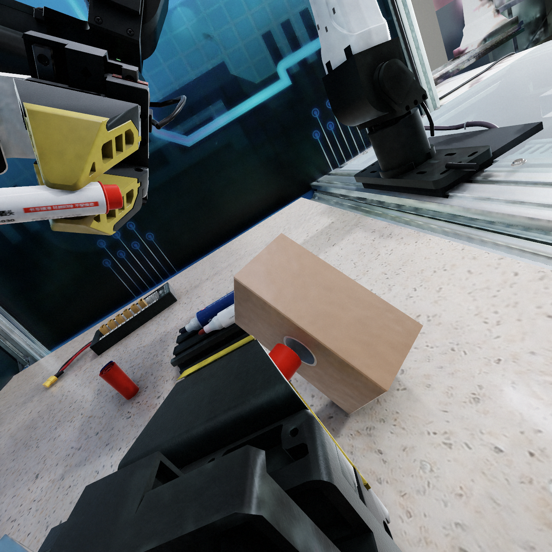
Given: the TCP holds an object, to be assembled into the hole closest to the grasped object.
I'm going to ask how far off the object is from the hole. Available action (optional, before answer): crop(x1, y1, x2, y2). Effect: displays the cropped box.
crop(230, 300, 330, 400)
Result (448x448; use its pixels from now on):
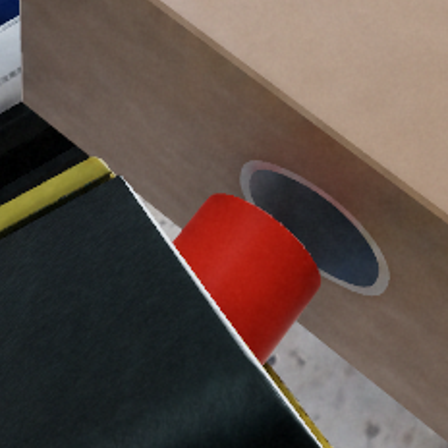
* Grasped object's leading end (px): (263, 242)
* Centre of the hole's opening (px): (312, 228)
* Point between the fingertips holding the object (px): (171, 304)
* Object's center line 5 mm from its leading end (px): (236, 277)
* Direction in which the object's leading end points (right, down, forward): [0.60, -0.62, 0.50]
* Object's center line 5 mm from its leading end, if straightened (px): (236, 276)
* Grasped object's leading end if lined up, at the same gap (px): (281, 269)
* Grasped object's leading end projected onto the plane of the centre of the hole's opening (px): (295, 202)
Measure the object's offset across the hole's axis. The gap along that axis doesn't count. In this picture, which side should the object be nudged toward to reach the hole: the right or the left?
It should be nudged toward the right.
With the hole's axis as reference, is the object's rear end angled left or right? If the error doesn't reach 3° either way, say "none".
none
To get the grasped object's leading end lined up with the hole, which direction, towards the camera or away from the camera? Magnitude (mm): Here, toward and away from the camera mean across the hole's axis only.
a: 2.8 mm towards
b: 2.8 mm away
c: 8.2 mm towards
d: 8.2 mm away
b
